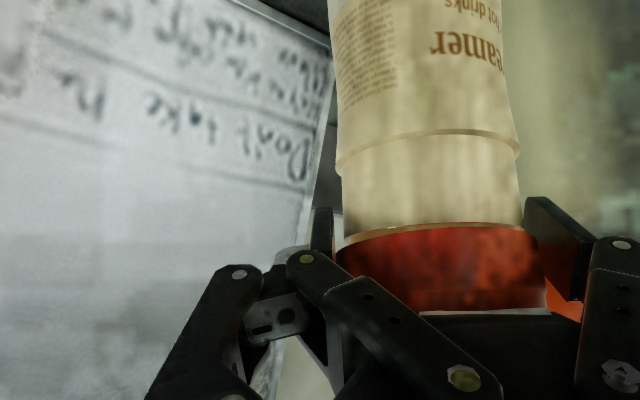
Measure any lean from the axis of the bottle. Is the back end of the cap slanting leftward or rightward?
It slants rightward.
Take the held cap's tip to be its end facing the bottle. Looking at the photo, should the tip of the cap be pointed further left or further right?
It should be pointed further right.
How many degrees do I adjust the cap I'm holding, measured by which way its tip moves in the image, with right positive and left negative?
2°
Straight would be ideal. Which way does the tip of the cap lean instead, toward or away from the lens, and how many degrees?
Away from the lens, 5°
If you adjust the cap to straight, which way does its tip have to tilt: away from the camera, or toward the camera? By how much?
Toward the camera, 5 degrees
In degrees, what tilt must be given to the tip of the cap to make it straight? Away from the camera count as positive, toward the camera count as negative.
-5°
